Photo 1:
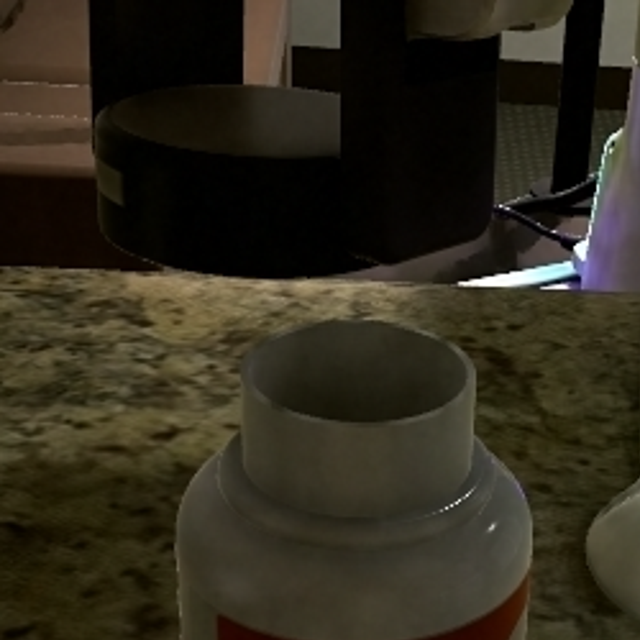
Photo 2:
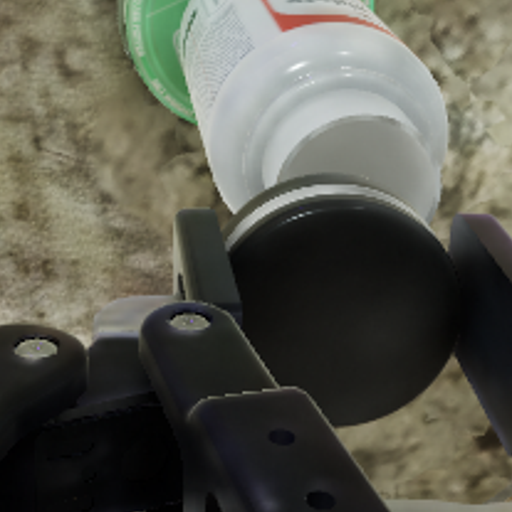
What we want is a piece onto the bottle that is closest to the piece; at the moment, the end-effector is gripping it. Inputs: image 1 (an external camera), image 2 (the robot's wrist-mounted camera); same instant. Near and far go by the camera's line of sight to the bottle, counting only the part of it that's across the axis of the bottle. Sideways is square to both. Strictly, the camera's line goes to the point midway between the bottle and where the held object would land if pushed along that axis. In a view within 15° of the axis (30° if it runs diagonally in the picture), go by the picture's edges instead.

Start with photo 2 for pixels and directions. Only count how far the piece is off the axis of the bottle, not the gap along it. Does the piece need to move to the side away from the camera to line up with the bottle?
No

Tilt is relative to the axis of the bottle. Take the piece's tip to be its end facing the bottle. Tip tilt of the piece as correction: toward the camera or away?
As correction, the tip should be tilted 5° toward the camera.

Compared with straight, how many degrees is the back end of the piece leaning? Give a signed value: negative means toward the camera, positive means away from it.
-5°

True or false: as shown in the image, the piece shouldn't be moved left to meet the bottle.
True

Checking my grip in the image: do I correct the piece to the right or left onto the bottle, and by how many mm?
Right, 12.6 mm

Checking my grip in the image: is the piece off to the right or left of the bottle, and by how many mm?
Left, 12.6 mm
